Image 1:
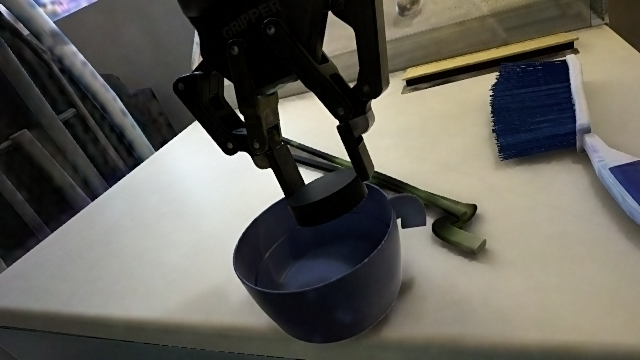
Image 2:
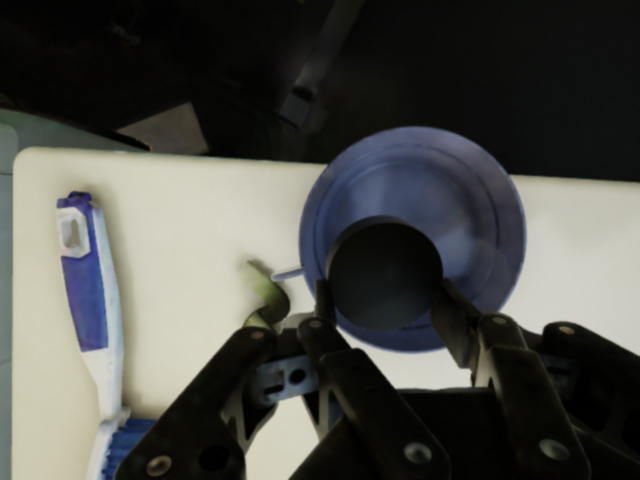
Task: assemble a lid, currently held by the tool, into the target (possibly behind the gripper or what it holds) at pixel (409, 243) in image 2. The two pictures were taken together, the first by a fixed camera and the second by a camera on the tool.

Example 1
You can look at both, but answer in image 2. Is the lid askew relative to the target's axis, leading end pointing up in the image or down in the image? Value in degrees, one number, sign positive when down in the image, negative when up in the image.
-11
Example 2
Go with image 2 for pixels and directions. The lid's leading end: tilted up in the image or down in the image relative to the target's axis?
Up
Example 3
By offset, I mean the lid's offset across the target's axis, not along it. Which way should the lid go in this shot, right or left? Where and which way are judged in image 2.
It should go right.
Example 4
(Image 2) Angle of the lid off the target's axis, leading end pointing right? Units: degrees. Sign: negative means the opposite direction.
-10
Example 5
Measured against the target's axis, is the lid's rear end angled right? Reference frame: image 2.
Yes
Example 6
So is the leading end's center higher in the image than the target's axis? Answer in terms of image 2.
No
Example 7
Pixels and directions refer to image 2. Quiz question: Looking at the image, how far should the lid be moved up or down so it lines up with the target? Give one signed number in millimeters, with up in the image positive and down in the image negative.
+10 mm
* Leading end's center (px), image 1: (331, 206)
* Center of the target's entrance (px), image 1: (311, 227)
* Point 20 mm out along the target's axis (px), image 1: (300, 202)
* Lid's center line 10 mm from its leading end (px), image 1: (325, 192)
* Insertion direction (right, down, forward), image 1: [0.32, 0.82, 0.47]
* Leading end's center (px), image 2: (379, 267)
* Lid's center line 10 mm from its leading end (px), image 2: (383, 275)
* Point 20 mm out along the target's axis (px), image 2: (414, 248)
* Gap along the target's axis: 7 mm
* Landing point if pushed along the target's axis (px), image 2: (378, 264)
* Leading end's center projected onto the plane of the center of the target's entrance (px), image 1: (335, 215)
